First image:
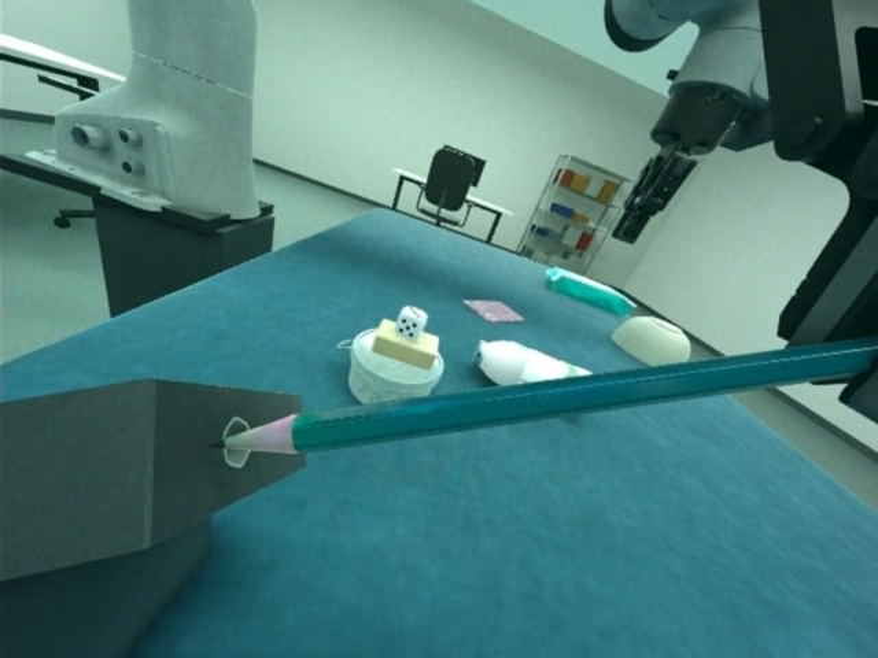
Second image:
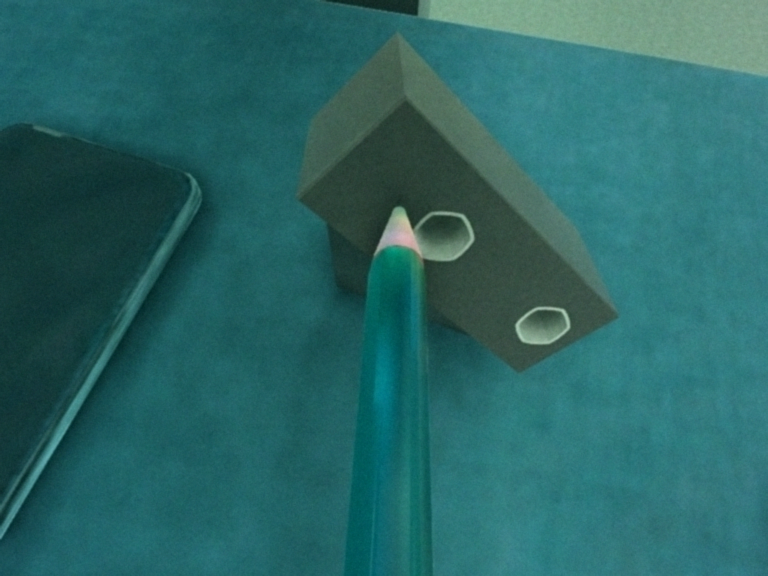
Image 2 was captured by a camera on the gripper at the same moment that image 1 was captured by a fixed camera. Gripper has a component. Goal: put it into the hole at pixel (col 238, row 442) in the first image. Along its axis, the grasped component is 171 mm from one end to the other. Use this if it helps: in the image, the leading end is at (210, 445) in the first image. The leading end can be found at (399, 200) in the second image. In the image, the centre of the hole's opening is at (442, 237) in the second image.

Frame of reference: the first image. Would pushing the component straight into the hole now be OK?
No. Swing the component's back end 3° up in the image, pivoting on its leading end. Move the component 11 mm farther from the camera. Then guide it straight in.
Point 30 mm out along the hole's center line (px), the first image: (380, 414)
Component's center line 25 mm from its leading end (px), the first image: (352, 426)
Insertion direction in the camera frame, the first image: [-0.98, 0.16, -0.10]
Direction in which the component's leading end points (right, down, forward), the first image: [-0.99, 0.11, -0.07]
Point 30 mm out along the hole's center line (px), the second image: (466, 379)
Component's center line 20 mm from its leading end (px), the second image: (396, 288)
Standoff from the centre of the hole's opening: 1 mm
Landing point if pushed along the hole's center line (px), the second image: (399, 196)
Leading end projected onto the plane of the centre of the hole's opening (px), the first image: (203, 446)
